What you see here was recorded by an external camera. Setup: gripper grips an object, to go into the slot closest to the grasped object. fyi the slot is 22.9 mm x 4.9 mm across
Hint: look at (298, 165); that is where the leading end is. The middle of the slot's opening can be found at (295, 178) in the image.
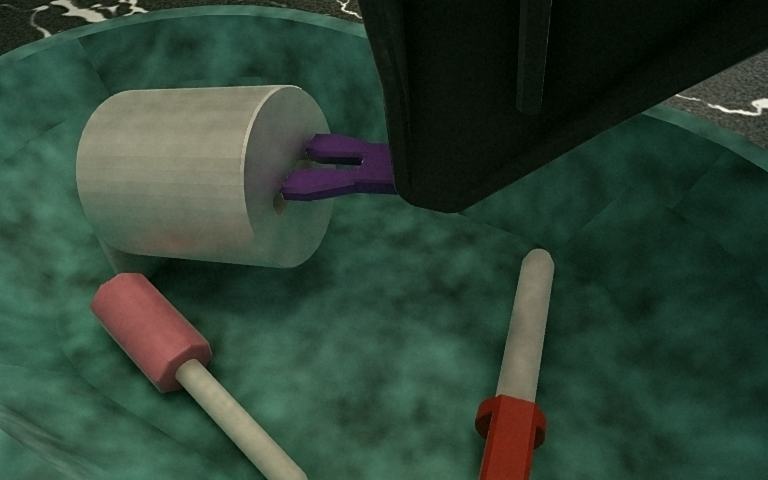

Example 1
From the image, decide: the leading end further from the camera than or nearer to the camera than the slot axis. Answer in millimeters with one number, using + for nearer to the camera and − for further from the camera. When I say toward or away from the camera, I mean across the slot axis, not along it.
-0.3
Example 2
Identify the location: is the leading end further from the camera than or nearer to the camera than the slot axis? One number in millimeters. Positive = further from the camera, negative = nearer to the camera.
+0.3
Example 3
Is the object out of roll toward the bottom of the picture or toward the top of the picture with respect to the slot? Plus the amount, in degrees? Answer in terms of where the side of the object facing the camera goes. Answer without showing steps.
1° down
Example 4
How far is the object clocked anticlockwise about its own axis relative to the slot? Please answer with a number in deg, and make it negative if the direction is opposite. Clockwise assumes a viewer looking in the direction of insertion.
+1
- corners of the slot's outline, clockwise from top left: (312, 141), (317, 157), (278, 218), (271, 201)
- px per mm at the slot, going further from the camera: 2.2
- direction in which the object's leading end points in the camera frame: [-0.93, -0.07, 0.35]
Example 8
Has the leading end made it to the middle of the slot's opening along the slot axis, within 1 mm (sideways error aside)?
yes
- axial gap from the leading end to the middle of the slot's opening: 0.5 mm
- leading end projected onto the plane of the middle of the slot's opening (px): (296, 165)
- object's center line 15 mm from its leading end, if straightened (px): (356, 167)
